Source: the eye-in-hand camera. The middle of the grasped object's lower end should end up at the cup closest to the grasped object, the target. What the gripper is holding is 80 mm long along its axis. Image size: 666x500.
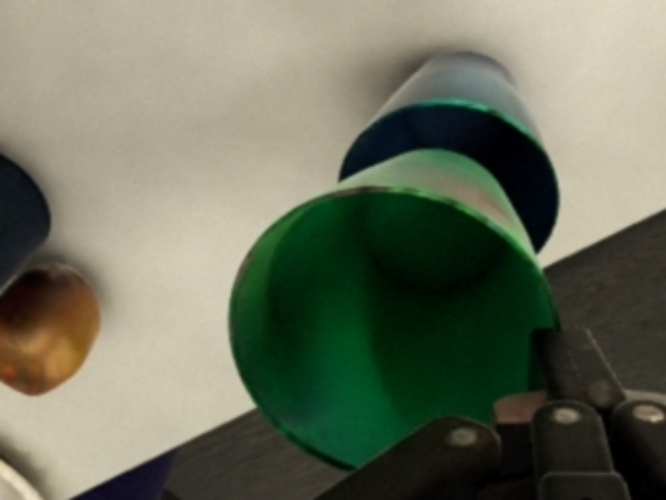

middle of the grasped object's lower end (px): (432, 225)
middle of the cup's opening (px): (446, 203)
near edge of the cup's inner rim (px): (462, 105)
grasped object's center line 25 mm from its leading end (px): (423, 255)
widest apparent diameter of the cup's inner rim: 216 px
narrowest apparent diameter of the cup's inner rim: 181 px
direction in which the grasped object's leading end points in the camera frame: [0.16, -0.38, 0.91]
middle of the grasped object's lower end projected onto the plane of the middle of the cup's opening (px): (438, 191)
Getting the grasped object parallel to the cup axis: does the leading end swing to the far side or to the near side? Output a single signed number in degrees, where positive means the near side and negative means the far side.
+13
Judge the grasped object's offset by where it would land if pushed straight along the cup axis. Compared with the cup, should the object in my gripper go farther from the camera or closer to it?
It should go farther from the camera.
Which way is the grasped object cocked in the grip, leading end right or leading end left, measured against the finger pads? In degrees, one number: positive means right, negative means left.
+8
